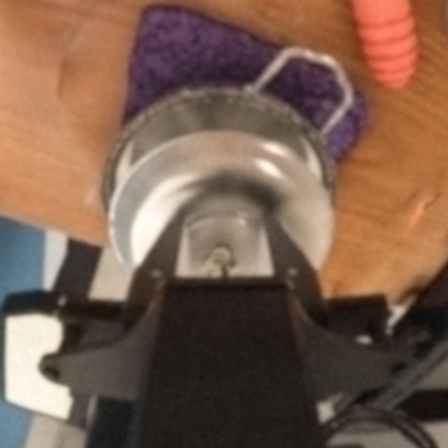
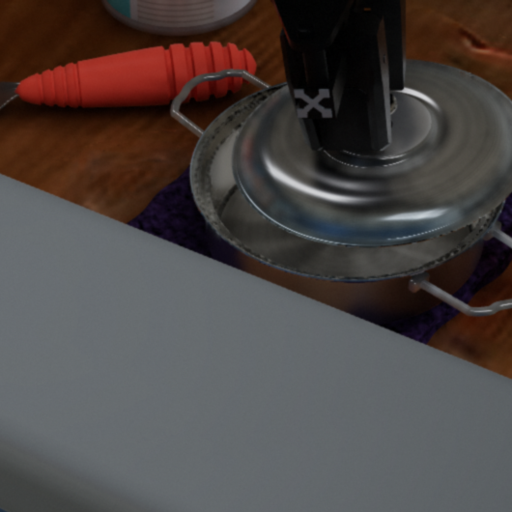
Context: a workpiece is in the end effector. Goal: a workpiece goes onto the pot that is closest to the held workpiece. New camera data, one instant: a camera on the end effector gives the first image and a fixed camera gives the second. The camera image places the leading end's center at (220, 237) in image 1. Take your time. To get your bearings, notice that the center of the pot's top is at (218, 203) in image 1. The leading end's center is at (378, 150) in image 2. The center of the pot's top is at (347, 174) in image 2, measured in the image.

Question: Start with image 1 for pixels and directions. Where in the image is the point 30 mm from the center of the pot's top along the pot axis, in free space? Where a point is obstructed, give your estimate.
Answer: (217, 251)

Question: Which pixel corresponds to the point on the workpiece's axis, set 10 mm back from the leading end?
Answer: (220, 251)

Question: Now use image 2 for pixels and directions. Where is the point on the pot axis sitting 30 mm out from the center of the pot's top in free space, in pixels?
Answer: (351, 104)

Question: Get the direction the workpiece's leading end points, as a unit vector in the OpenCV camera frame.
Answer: [0.18, 0.73, 0.67]

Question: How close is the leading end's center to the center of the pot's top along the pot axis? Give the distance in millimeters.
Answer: 11.4 mm

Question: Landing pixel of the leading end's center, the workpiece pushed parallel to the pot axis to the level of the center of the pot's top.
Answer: (376, 176)

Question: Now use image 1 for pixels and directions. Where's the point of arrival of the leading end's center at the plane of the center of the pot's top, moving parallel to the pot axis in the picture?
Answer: (220, 220)

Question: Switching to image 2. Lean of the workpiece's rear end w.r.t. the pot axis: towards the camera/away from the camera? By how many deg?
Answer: 0.4° away

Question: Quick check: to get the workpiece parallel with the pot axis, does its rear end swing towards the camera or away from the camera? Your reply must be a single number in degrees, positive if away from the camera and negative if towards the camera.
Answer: -0.4

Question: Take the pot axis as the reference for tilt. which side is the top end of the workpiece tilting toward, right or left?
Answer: left

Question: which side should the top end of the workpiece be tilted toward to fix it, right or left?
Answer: right
